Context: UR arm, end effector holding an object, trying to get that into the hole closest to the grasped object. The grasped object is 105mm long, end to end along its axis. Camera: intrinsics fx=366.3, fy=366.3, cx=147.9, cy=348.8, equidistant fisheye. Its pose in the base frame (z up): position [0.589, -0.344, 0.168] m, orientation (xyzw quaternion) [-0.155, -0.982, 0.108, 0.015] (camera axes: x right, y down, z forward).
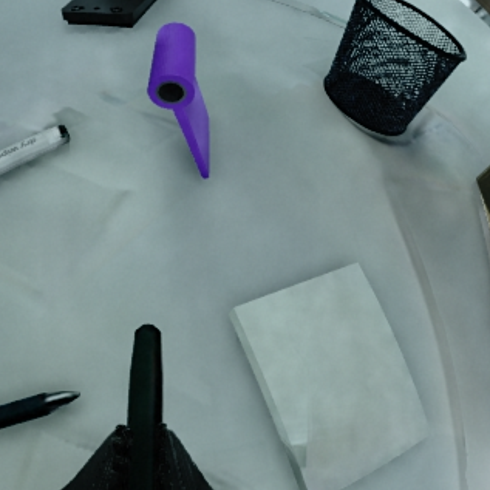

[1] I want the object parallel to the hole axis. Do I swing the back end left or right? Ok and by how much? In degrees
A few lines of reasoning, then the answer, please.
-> Leading end at (148, 326)
30 mm back along its center line: (145, 422)
If it were straight, that would be at (139, 423)
The difference has a component of 6.1 px right
At about 3.44 px/mm, that's 6.1 / 3.44 = 1.8 mm
Its back end leans asin(1.8 / 30) = 3° that way, so its leading end points left
=> Left, 3 deg
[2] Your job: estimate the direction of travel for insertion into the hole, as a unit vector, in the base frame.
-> [-0.39, -0.92, 0.00]
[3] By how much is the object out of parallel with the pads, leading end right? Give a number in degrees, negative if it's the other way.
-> 0
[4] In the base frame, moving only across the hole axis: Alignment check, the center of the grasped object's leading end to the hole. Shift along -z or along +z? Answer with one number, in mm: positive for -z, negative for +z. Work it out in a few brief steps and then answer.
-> Move right ≈ 0.4 mm, along [-0.92, 0.39, -0.03]
Move to the far side ≈ -3.3 mm, along [0.03, -0.01, -1.00]
z: 0.4 × -0.03 + -3.3 × -1.0 = 3.3 mm
=> -3.3
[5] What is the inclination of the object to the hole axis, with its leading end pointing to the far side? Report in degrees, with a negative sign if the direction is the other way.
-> 9
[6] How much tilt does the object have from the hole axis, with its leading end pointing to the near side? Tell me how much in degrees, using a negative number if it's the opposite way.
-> -9
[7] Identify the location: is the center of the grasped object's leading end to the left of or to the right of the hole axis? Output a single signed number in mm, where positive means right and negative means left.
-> -0.4
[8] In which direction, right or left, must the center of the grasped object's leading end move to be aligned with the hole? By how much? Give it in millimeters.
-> Right, 0.4 mm
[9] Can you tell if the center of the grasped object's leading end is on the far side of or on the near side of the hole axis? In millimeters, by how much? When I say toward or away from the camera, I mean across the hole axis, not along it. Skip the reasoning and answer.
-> Far side, 3.3 mm
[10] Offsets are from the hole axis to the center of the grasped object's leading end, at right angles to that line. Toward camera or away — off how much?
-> 3.3 mm away from the camera.
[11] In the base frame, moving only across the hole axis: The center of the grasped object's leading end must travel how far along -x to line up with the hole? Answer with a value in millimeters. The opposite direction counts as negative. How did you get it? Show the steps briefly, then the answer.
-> Move right ≈ 0.4 mm, along [-0.92, 0.39, -0.03]
Move to the far side ≈ -3.3 mm, along [0.03, -0.01, -1.00]
x: 0.4 × -0.92 + -3.3 × 0.03 = -0.5 mm
=> 0.5
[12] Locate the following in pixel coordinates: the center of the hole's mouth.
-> (171, 92)
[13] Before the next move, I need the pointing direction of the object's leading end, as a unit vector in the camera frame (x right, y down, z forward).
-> [0.02, -0.93, 0.37]
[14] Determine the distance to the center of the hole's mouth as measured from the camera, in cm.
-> 17.6 cm
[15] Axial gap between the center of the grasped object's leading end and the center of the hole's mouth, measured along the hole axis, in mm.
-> 108.3 mm
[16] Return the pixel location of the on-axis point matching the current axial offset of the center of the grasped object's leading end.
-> (149, 323)
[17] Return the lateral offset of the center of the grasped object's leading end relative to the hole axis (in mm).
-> 3.3 mm
